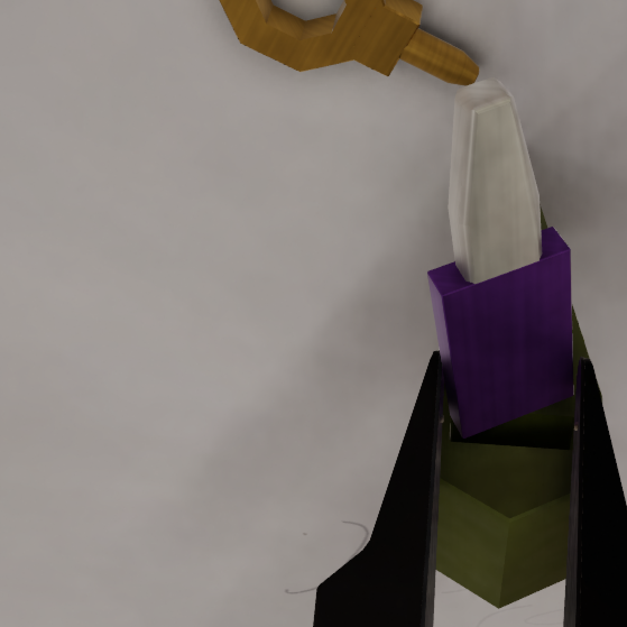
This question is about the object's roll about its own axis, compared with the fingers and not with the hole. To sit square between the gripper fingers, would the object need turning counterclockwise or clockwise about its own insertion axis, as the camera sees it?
Clockwise
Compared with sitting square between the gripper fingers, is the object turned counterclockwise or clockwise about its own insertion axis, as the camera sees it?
Counterclockwise
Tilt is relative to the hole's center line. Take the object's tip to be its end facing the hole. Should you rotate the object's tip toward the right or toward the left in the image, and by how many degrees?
Toward the left, 7°
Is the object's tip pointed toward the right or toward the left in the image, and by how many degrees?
Toward the right, 7°
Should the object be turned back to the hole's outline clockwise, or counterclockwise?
clockwise
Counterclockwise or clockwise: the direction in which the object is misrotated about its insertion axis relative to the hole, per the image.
counterclockwise
